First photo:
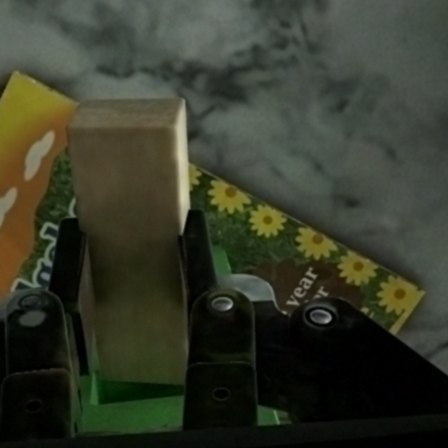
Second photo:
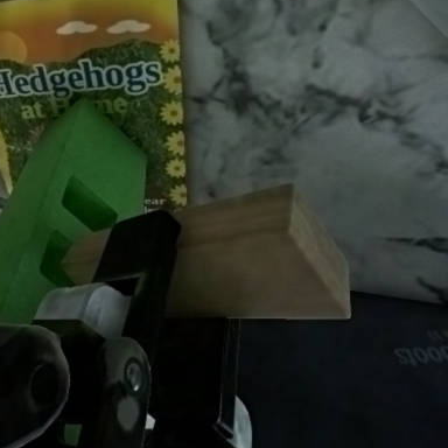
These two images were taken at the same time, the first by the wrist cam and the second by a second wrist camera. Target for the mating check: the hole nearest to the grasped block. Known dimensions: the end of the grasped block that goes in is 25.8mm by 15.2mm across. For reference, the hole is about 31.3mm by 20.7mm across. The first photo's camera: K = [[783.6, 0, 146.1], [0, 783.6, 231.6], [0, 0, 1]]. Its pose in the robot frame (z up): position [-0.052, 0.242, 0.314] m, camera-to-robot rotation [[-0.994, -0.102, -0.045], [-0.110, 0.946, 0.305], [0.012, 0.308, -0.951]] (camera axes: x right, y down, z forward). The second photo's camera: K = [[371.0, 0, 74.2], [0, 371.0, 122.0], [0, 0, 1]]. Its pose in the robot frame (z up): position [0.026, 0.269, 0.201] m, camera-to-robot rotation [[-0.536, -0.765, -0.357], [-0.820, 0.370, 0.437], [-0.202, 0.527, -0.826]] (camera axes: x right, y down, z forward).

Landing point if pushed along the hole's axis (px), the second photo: [78, 281]
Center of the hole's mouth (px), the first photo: [146, 381]

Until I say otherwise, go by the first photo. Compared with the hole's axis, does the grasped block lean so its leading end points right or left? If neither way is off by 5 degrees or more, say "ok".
ok

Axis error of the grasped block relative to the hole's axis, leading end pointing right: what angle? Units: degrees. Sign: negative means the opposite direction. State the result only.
-1
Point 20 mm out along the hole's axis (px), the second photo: [115, 252]
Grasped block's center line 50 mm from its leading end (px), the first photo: [131, 210]
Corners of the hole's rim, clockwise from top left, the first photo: [93, 370], [198, 357], [203, 392], [89, 406]

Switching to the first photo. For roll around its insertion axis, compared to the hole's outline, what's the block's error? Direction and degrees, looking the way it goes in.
Clockwise 12°

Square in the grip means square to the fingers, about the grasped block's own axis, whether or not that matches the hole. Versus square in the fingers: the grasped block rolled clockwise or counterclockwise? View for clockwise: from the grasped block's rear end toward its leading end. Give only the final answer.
Clockwise
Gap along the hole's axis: 0.6 cm
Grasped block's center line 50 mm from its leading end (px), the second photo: [212, 257]

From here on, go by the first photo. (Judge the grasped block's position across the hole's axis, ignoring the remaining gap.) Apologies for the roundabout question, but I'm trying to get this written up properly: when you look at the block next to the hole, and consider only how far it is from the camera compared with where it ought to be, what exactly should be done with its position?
Move it farther from the camera

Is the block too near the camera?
Yes
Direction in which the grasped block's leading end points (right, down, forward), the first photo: [0.09, 0.85, 0.52]
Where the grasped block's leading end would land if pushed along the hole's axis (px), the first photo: [152, 385]
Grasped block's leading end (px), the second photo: [89, 275]
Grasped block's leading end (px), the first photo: [149, 366]
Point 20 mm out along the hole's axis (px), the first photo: [136, 316]
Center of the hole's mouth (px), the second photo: [76, 272]

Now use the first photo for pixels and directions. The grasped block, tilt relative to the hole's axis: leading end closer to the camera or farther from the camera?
Farther

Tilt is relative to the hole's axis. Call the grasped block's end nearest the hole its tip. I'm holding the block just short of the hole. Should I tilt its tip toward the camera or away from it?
Toward the camera.

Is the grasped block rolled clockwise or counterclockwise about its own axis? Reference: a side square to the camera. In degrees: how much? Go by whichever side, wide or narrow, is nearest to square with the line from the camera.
Clockwise, 14 degrees
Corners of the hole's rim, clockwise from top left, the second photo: [53, 226], [109, 271], [102, 321], [37, 272]
